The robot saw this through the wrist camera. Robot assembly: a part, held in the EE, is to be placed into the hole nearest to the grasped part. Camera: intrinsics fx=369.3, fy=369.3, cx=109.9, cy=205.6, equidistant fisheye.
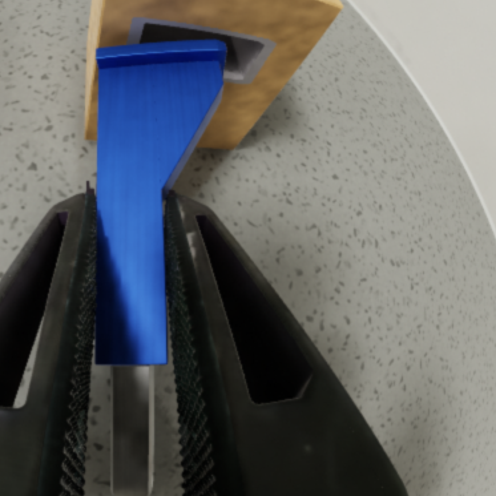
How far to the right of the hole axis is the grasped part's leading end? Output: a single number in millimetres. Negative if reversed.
-10.4
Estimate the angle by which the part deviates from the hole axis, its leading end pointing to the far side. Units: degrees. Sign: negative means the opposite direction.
-1
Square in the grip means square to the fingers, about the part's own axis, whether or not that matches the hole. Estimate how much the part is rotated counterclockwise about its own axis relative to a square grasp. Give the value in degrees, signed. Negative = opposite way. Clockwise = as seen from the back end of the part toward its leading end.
7
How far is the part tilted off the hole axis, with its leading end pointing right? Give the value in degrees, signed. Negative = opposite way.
1
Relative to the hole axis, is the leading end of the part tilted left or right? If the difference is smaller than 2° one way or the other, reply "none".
none
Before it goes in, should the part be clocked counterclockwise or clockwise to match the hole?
clockwise
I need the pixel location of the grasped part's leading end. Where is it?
(162, 62)
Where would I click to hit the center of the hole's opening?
(199, 53)
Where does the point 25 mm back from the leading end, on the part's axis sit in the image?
(169, 141)
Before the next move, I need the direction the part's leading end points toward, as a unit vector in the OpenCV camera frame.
[0.00, -0.94, 0.35]
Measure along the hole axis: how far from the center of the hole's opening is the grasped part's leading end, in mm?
2.3 mm
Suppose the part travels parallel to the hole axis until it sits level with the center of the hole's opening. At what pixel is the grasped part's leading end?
(161, 55)
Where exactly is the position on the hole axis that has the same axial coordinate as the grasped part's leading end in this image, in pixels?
(200, 59)
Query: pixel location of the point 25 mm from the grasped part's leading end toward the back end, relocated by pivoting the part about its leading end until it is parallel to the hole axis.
(171, 140)
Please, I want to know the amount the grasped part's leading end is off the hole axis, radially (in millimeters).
10.4
